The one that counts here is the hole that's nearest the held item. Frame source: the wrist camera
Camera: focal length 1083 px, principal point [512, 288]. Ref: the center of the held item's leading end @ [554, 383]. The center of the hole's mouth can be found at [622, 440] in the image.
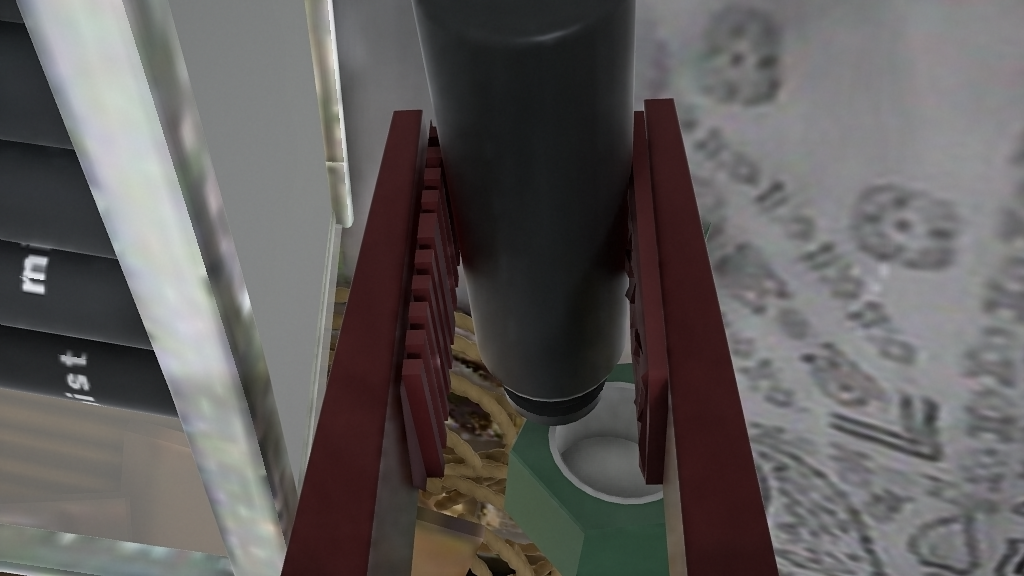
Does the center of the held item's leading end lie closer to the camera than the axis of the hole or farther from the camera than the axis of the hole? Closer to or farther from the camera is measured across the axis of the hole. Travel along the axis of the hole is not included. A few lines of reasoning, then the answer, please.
Leading end at [554, 383], hole at [622, 440]
Gap along the axis ≈ 15.9 mm
Pushed straight in, it lands at [546, 439]
Its miss has a component of 14.0 px closer to the camera
Scale that way ≈ 4.59 px/mm
Offset = 14.0 / 4.59 = 3.1 mm
=> Closer
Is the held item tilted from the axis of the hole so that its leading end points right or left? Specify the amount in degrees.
Right, 6°
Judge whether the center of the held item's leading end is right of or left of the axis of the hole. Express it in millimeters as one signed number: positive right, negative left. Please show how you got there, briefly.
Leading end at [554, 383], hole at [622, 440]
Gap along the axis ≈ 15.9 mm
Pushed straight in, it lands at [546, 439]
Its miss has a component of 74.7 px left
Scale that way ≈ 5.66 px/mm
Offset = 74.7 / 5.66 = 13.2 mm
=> -13.2
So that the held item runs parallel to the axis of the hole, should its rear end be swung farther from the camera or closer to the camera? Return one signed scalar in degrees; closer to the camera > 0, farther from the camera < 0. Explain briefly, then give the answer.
Leading end at [554, 383]
50 mm back along its center line: [537, 192]
If it were straight, that would be at [587, 150]
The difference has a component of 43.9 px closer to the camera
At about 5.0 px/mm, that's 43.9 / 5.0 = 8.8 mm
Its rear end leans asin(8.8 / 50) = 10° that way, so its leading end points farther from the camera
=> -10
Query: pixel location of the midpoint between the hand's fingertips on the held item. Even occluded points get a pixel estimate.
[537, 173]
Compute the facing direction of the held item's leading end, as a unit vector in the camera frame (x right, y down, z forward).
[0.08, 0.56, 0.82]
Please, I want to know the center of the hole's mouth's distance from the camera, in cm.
19.6 cm
